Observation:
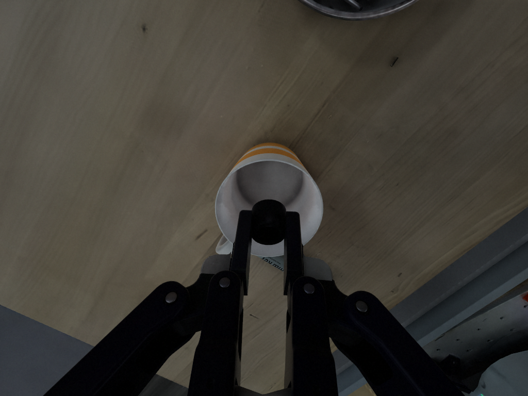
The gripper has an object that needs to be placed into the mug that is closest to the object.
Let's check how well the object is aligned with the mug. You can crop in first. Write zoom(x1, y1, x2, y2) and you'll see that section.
zoom(160, 130, 390, 360)
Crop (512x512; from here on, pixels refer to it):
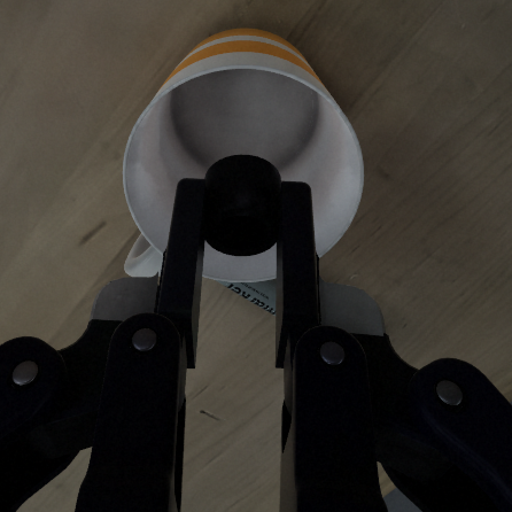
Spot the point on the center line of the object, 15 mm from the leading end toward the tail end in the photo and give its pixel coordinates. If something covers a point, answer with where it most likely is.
(241,226)
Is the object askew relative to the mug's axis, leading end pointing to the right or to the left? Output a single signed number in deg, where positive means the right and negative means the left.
1
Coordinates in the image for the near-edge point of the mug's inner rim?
(243,67)
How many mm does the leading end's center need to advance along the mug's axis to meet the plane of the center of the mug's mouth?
15.3 mm
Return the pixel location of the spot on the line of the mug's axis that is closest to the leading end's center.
(242,207)
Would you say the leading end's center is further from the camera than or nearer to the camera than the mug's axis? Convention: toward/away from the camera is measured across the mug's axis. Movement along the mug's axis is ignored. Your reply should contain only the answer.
nearer
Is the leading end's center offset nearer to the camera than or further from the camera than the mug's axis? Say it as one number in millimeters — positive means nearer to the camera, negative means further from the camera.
7.6
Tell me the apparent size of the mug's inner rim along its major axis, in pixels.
233 px
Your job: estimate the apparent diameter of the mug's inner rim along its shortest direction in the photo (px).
209 px
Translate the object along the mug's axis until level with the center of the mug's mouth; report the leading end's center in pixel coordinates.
(242,159)
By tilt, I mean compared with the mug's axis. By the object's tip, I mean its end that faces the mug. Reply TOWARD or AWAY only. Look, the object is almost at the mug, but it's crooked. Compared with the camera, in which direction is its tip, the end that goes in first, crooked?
TOWARD
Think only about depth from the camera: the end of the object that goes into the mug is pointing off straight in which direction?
Toward the camera
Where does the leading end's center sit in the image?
(242,182)
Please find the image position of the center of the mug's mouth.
(242,183)
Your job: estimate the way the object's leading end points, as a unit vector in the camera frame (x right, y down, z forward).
[0.04, -0.67, 0.74]
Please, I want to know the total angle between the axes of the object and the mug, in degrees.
20°
